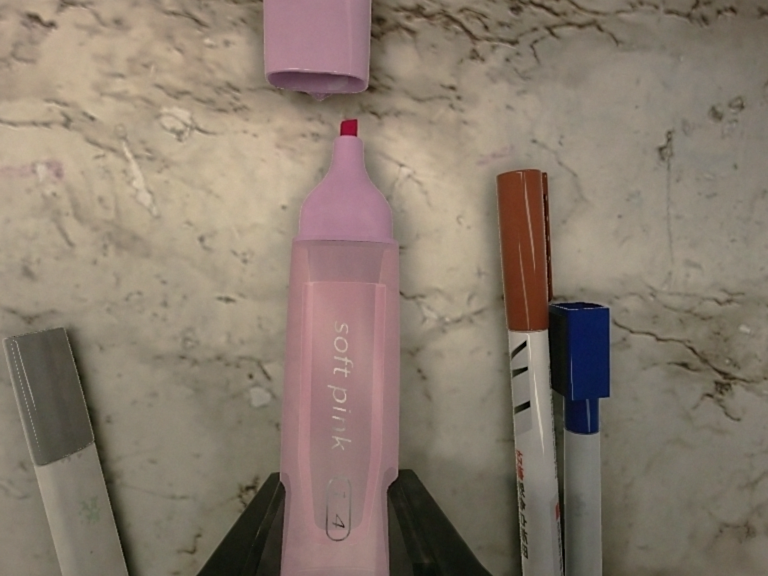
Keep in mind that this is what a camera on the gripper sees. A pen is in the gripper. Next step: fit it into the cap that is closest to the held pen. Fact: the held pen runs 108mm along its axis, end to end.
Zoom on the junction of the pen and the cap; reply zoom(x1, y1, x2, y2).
zoom(230, 0, 500, 270)
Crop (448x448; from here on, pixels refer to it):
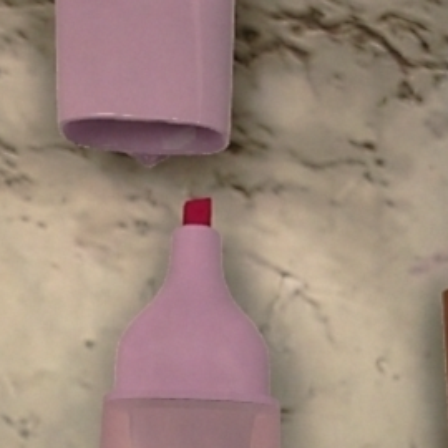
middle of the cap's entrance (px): (145, 137)
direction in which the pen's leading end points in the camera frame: [0.02, -1.00, 0.10]
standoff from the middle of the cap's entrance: 7.2 mm
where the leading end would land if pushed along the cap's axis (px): (198, 144)
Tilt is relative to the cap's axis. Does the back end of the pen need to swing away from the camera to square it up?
Yes
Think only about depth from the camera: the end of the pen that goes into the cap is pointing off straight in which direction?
Away from the camera
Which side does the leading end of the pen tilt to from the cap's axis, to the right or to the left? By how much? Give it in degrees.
right, 1.0 degrees
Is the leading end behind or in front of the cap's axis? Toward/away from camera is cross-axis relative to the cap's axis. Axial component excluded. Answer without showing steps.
behind
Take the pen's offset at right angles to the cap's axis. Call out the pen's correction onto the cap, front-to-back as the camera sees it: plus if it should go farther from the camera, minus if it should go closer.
-1.8 mm
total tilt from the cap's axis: 12.1 degrees
